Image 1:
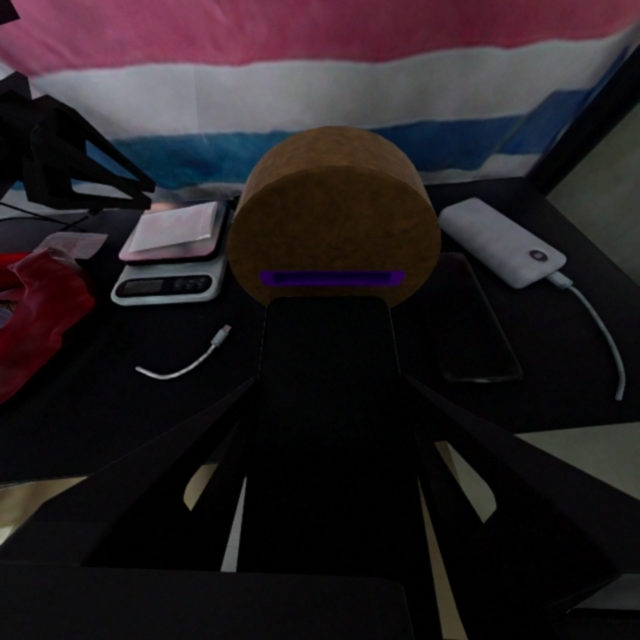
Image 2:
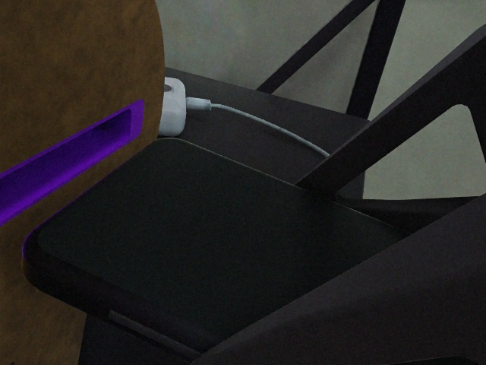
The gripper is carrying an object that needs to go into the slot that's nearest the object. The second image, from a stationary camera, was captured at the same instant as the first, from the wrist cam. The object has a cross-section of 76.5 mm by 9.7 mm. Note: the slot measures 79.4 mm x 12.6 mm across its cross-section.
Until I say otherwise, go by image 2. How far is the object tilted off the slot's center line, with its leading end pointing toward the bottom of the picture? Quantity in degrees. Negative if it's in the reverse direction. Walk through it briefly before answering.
Leading end at [99, 187]
50 mm back along its center line: [263, 259]
If it were straight, that would be at [265, 249]
The difference has a component of 10.7 px toward the bottom of the picture
At about 3.84 px/mm, that's 10.7 / 3.84 = 2.8 mm
Its rear end leans asin(2.8 / 50) = 3° that way, so its leading end points toward the top of the picture
So: -3

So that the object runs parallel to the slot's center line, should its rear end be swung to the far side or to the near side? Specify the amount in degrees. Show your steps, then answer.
If it were straight, the object would be seen about 63° from end-on
It's seen about 67° from end-on
Its rear end leans 67 - 63 = 4° to the far side, so its leading end points to the near side
So: 4° to the near side

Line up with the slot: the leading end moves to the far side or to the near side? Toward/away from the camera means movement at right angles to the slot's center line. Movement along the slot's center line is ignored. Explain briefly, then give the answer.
Image 2: leading end at [99, 187], slot at [60, 165]
Image 1: leading end at [326, 298], slot at [331, 278]
Let g be the gap along the axis, d the offset away from image 2's camera, and s the offset downward in image 2
s ≈ 2.2 mm
In image 2 it looks 11.9 mm out along the axis: 0.85 g + 0.52 d = 11.9
In image 1 it looks -3.0 mm across the axis (right is positive): 0.79 d - 0.62 s = -3.0
Solving: g = 15.3 mm, d = -2.1 mm
So: Far side

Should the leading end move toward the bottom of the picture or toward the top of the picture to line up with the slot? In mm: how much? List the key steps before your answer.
Leading end at [99, 187], slot at [60, 165]
Gap along the axis ≈ 15.2 mm
Pushed straight in, it lands at [53, 171]
Its miss has a component of 7.7 px toward the bottom of the picture
Scale that way ≈ 3.48 px/mm
Offset = 7.7 / 3.48 = 2.2 mm
So: 2.2 mm up

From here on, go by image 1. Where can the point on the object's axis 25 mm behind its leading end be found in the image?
[327, 335]

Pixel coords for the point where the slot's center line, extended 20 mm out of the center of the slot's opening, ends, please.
[331, 303]

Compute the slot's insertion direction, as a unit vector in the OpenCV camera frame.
[0.01, -0.89, 0.46]

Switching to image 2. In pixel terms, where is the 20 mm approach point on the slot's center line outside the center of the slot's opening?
[120, 187]

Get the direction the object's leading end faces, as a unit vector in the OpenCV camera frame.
[-0.91, -0.38, 0.16]

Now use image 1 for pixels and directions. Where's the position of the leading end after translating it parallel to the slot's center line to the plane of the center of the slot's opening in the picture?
[326, 279]
